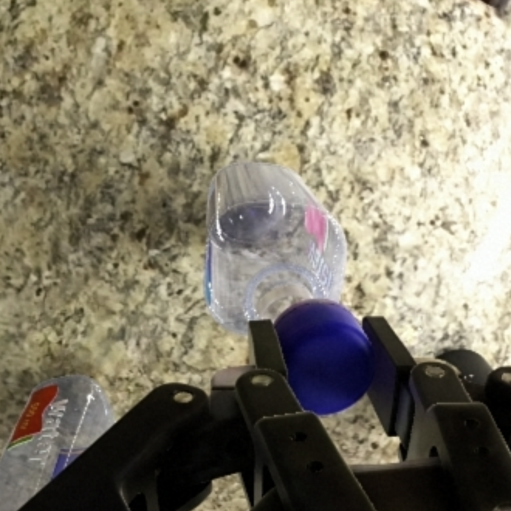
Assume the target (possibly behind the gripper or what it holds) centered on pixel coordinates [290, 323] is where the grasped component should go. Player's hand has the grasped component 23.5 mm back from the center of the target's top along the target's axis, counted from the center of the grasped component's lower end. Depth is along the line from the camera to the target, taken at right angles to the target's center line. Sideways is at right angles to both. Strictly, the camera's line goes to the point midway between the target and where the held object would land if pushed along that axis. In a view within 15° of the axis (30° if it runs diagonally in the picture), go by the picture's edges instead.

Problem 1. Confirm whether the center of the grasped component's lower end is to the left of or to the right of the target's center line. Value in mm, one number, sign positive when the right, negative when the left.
5.4
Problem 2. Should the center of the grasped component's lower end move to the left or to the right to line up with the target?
Left
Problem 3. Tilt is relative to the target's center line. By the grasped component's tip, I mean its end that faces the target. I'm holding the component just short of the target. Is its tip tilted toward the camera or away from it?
Away from the camera.
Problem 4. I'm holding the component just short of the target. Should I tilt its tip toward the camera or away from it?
Toward the camera.
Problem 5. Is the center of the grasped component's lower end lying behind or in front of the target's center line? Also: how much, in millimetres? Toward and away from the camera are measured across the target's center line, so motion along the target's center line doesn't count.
In front, 2.5 mm
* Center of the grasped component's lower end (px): [314, 343]
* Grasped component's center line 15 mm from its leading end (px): [323, 364]
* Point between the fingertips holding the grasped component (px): [314, 346]
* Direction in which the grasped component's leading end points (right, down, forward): [0.00, -0.35, 0.94]
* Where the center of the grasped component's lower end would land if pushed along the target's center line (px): [303, 312]
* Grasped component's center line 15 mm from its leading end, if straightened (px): [323, 367]
